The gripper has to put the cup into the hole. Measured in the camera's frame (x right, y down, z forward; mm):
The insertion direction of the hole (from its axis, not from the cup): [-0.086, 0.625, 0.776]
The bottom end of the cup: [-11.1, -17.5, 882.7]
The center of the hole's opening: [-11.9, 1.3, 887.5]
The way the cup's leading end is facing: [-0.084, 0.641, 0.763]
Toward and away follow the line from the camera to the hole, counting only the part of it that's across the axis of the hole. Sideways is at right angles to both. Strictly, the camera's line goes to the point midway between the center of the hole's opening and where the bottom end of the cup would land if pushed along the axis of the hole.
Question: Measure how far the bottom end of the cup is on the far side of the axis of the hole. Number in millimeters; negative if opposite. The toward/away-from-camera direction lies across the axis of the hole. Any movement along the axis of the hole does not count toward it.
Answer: 11.6

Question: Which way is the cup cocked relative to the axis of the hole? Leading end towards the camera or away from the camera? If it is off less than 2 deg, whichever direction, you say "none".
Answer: none

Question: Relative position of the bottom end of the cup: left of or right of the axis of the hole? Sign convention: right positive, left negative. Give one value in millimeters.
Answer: -1.5
